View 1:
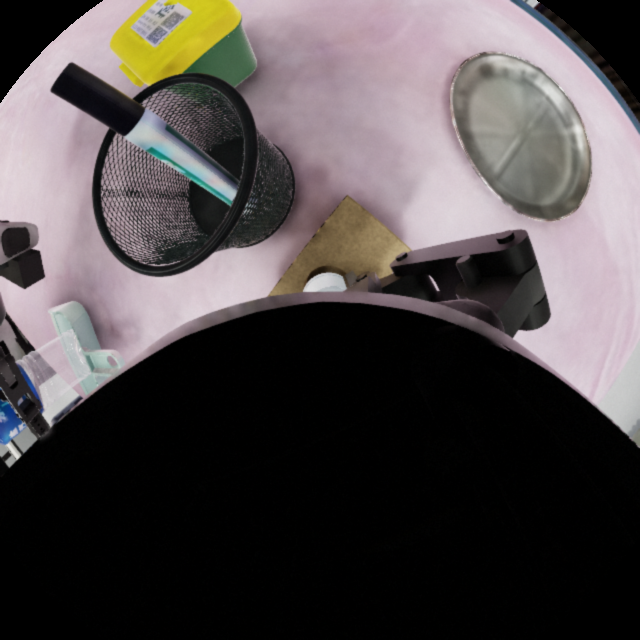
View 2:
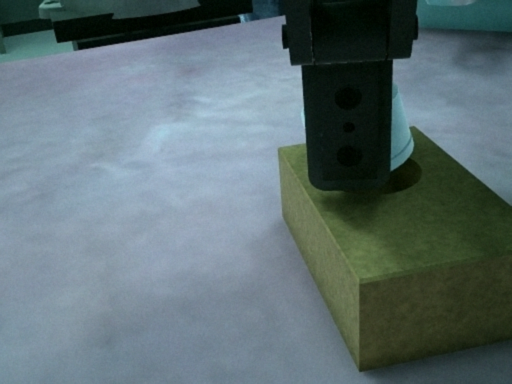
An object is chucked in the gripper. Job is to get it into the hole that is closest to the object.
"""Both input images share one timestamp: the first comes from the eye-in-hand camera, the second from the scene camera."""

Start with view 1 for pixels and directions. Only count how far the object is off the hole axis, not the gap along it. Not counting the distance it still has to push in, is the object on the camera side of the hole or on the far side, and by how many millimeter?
On the far side, 2 mm.
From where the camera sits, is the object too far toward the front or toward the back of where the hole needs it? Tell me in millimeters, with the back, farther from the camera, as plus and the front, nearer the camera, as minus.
+2 mm
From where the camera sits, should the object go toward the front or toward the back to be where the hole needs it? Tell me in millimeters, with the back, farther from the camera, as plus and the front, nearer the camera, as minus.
-2 mm
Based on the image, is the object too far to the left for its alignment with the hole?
No
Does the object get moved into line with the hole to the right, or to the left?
left
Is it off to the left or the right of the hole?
right
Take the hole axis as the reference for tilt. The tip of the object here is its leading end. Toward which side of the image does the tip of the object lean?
Left
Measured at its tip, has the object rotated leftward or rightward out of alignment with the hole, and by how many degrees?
Leftward, 14°
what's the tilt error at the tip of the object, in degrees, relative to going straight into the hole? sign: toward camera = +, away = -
+6°
